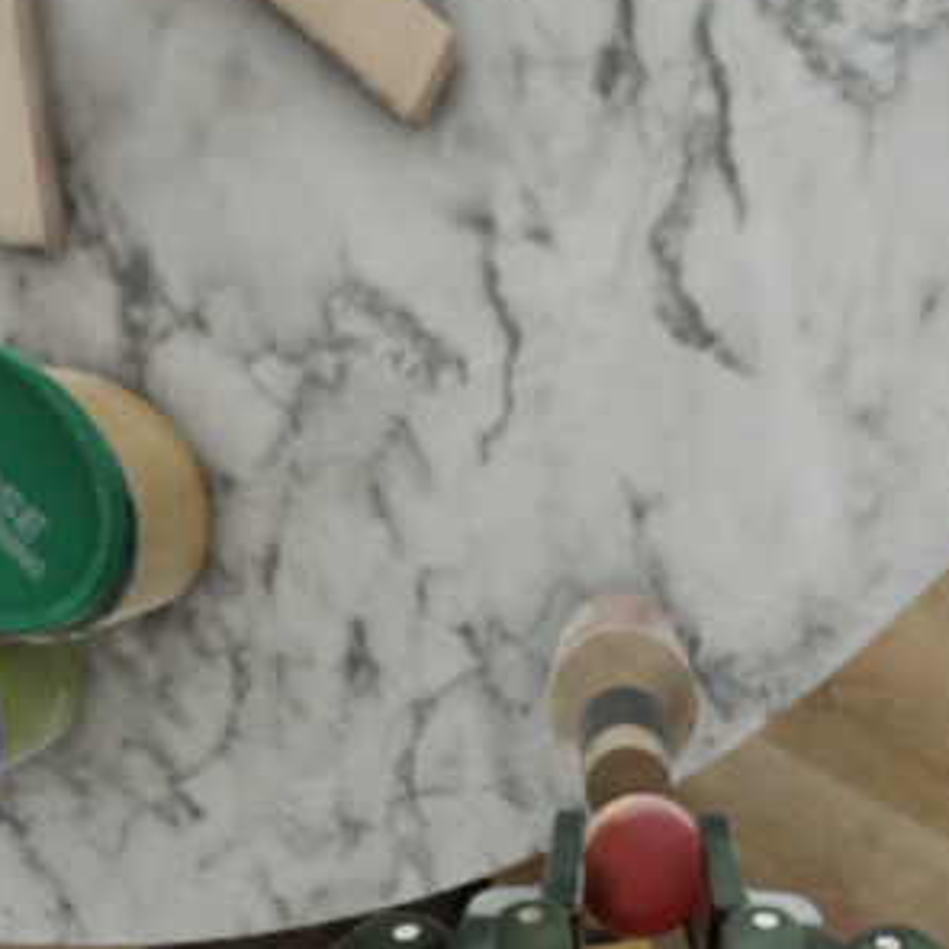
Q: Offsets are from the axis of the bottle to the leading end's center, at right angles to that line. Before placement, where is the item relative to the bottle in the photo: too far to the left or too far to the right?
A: It's too far to the right.

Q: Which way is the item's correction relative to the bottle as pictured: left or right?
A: Left

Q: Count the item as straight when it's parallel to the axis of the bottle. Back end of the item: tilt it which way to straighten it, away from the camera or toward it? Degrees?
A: Away from the camera, 9°

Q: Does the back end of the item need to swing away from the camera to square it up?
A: Yes

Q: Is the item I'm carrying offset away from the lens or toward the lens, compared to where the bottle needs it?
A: It's offset away from the lens.
